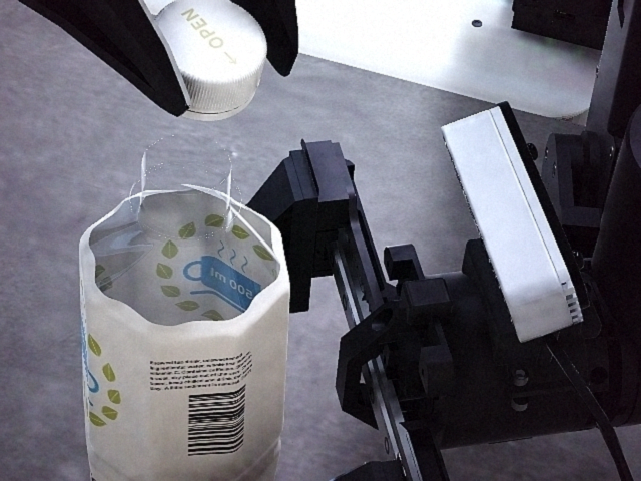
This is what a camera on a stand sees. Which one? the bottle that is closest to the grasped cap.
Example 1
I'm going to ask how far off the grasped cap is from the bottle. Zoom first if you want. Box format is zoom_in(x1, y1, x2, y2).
zoom_in(60, 0, 340, 280)
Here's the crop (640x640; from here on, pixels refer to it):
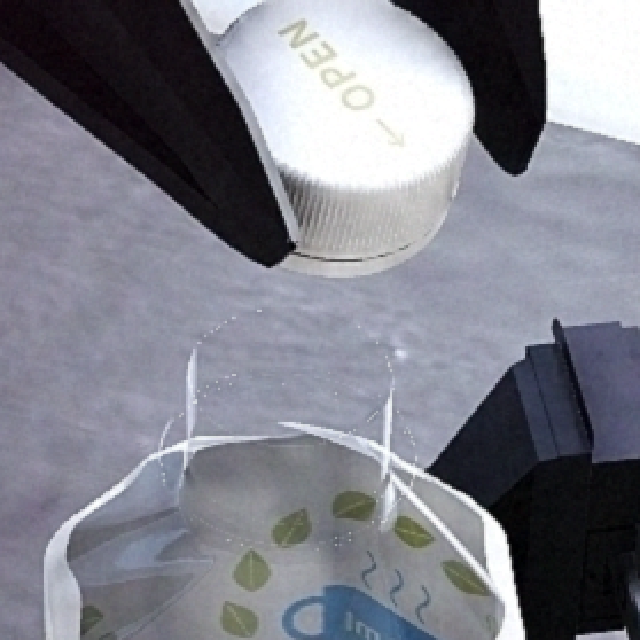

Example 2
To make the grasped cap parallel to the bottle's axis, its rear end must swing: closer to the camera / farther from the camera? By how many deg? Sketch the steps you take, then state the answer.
Lower end at (321, 172)
10 mm back along its center line: (336, 116)
If it were straight, that would be at (324, 103)
The difference has a component of 11.0 px closer to the camera
At about 5.66 px/mm, that's 11.0 / 5.66 = 1.9 mm
Its rear end leans asin(1.9 / 10) = 11° that way, so its lower end points farther from the camera
Answer: 11° farther

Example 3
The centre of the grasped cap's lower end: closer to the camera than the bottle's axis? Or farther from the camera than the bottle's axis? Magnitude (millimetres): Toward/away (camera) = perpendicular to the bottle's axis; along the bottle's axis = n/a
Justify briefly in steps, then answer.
Lower end at (321, 172), bottle at (290, 374)
Gap along the axis ≈ 31.9 mm
Pushed straight on, it lands at (313, 378)
Its miss has a component of 3.2 px closer to the camera
Scale that way ≈ 5.7 px/mm
Offset = 3.2 / 5.7 = 0.6 mm
Answer: 0.6 mm closer

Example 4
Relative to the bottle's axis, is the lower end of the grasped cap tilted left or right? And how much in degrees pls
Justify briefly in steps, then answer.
Lower end at (321, 172)
10 mm back along its center line: (336, 116)
If it were straight, that would be at (324, 103)
The difference has a component of 12.3 px right
At about 9.0 px/mm, that's 12.3 / 9.0 = 1.4 mm
Its rear end leans asin(1.4 / 10) = 8° that way, so its lower end points left
Answer: 8° left
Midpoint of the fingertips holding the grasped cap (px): (401, 221)
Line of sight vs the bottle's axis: 47°
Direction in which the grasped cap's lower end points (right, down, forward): [-0.22, 0.54, 0.81]
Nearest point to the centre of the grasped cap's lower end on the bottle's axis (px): (296, 167)
